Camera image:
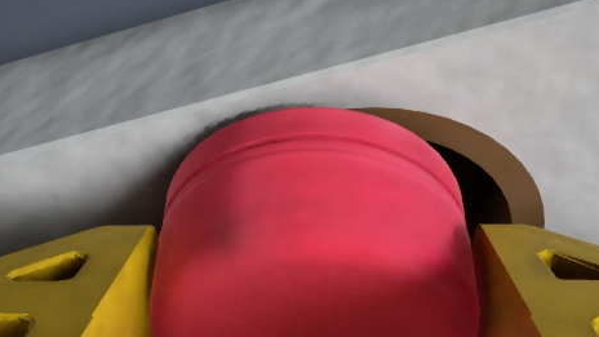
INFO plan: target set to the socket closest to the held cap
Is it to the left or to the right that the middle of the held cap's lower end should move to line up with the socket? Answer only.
Right

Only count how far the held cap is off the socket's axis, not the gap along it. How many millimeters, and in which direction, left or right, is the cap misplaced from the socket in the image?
5.4 mm, left

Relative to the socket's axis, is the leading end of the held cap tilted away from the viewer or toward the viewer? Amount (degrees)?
0 degrees

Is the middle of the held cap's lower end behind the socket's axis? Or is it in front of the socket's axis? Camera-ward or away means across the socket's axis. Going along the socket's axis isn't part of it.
In front

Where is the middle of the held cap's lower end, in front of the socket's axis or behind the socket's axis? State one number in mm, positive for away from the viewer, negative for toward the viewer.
-6.1

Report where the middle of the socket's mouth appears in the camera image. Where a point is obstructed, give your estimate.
[365, 240]

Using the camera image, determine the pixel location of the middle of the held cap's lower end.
[314, 214]

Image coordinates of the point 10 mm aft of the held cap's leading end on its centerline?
[314, 291]

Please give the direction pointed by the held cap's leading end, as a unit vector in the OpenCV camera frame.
[0.01, -0.63, 0.78]

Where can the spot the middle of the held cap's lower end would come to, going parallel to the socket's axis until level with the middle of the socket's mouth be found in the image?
[313, 204]
